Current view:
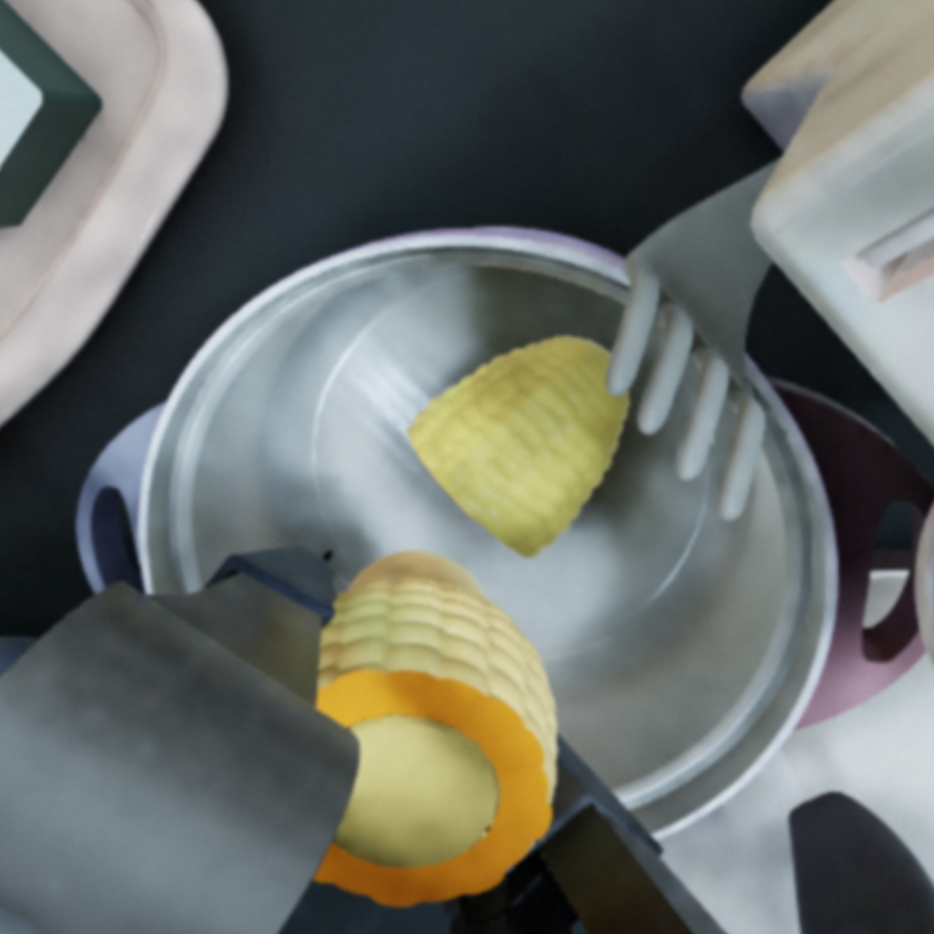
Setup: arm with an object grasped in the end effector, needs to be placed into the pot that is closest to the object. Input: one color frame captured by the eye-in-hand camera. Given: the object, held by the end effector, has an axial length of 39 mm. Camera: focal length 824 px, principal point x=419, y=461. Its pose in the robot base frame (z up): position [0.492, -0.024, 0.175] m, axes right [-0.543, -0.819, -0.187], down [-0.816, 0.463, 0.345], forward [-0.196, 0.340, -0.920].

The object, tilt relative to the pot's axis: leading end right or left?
Left
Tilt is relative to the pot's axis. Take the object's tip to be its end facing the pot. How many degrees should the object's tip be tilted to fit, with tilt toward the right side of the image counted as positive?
9°
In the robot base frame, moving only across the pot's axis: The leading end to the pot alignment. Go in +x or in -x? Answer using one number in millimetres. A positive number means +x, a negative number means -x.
-3.0
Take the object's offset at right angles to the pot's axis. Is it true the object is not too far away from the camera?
No
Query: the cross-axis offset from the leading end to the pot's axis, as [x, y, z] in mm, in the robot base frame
[-3.0, -4.9, 0.0]
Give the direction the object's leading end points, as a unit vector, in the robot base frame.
[0.10, 0.12, -0.99]
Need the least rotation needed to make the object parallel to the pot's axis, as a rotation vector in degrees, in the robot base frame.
[-7, 6, 0]
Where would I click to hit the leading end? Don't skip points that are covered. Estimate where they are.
x=416, y=613
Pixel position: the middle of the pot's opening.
x=459, y=591
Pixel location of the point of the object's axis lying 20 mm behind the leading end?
x=410, y=694
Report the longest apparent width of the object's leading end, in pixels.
146
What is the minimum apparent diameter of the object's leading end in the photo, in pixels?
126
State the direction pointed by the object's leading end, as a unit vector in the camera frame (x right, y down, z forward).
[0.03, -0.37, 0.93]
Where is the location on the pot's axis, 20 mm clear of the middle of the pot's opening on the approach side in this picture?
x=439, y=661
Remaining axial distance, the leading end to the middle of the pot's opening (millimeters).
7.6 mm
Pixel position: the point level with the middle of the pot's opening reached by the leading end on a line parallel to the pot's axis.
x=424, y=589
